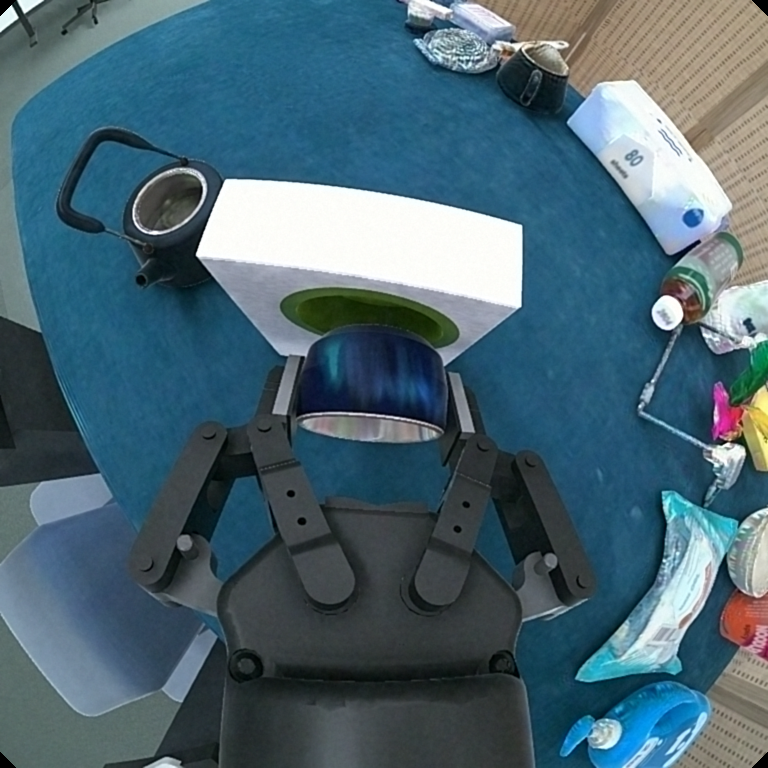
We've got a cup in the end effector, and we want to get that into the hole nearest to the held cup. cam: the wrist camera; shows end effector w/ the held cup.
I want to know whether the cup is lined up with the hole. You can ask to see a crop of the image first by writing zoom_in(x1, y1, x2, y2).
zoom_in(280, 190, 570, 480)
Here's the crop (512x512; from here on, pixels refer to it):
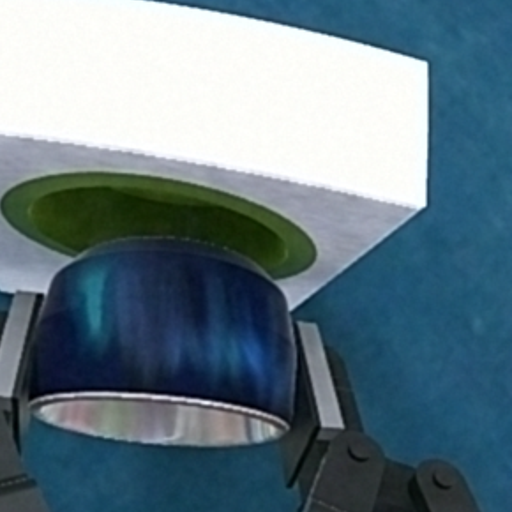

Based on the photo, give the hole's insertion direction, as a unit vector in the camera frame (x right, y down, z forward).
[0.15, -0.98, 0.15]

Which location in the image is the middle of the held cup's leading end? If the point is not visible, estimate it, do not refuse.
[170, 279]

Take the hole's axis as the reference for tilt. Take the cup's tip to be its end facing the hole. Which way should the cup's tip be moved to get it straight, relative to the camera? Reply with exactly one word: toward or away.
toward

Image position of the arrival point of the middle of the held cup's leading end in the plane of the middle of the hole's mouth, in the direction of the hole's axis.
[175, 245]

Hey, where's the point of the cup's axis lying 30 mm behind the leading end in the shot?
[160, 397]

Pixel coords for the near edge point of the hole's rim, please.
[162, 191]

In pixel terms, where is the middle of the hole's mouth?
[156, 239]

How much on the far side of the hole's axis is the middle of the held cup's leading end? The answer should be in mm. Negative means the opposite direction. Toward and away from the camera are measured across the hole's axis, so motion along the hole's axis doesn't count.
3.1

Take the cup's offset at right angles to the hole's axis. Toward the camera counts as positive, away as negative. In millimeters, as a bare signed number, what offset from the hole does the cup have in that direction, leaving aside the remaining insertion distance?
-3.1

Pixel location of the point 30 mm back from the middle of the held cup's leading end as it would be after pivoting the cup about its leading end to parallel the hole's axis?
[151, 398]

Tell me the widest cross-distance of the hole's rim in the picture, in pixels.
263 px

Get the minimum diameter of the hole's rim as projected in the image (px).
81 px

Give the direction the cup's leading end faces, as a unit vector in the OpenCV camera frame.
[0.08, -0.95, 0.29]

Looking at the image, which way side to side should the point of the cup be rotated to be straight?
Right

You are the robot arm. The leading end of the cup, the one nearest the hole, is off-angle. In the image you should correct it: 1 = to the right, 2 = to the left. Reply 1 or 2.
1

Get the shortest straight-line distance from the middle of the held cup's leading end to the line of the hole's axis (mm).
5.9 mm
